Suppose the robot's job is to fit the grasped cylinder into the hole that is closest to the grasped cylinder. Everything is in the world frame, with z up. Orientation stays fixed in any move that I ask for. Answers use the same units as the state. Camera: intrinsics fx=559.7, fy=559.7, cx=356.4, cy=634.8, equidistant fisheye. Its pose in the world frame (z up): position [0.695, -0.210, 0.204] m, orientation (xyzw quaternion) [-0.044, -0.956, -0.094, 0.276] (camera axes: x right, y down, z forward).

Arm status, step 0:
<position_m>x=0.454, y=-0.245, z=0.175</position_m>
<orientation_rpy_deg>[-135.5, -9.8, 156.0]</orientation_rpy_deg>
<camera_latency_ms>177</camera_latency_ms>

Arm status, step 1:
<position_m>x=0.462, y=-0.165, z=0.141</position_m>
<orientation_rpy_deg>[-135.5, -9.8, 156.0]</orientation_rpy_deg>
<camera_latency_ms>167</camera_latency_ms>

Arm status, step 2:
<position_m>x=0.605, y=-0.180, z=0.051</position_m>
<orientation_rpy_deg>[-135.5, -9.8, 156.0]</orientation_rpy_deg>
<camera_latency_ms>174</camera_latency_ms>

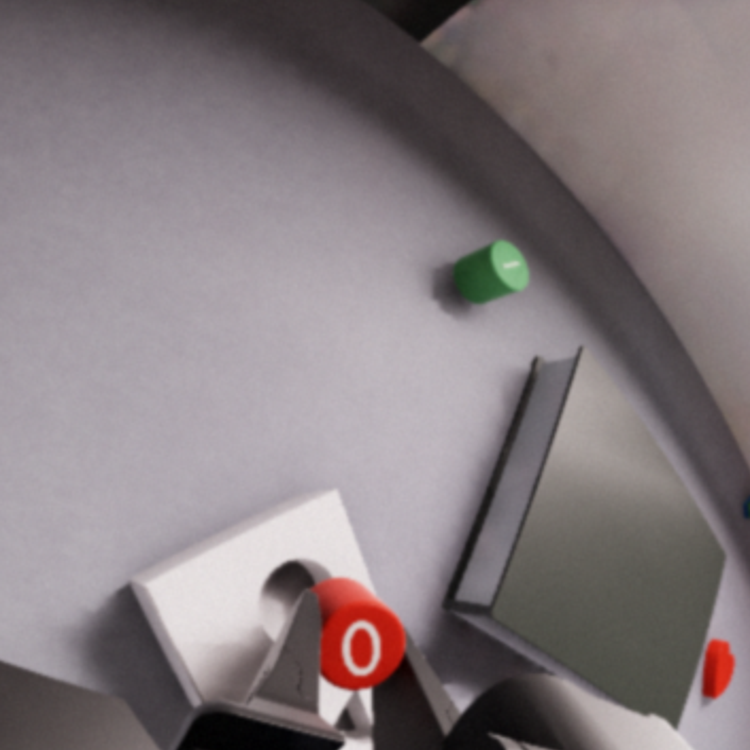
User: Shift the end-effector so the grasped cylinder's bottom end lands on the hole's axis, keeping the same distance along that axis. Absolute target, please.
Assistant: x=0.611, y=-0.184, z=0.051
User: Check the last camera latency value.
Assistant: 174 ms
